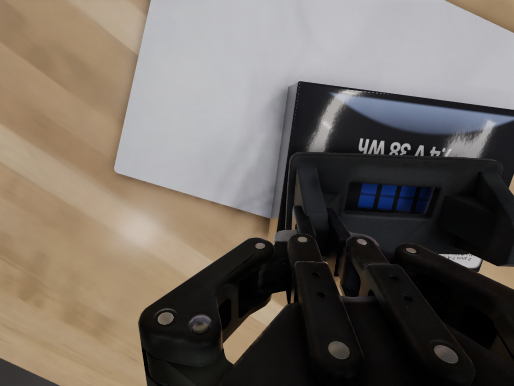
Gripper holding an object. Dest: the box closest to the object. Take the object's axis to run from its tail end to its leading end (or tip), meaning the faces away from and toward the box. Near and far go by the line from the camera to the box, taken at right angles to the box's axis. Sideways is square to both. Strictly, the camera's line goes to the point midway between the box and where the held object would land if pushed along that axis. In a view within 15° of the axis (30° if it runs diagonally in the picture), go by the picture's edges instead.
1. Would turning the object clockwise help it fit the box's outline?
Yes.
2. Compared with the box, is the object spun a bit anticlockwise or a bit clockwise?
anticlockwise
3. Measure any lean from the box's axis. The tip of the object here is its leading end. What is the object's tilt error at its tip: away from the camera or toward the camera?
The tip is off by 2° away from the camera.
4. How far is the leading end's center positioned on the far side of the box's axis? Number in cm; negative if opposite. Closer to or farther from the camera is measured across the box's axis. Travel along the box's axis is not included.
-1.4
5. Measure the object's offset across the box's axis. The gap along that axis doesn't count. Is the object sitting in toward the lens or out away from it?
in
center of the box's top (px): (400, 188)
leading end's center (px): (383, 201)
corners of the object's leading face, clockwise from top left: (290, 149), (498, 158), (466, 248), (282, 241)
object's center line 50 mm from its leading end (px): (421, 239)
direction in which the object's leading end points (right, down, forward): [0.01, -0.37, 0.93]
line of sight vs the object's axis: 33°
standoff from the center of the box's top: 1.1 cm
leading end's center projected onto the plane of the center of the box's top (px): (376, 197)
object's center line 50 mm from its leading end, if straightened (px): (431, 229)
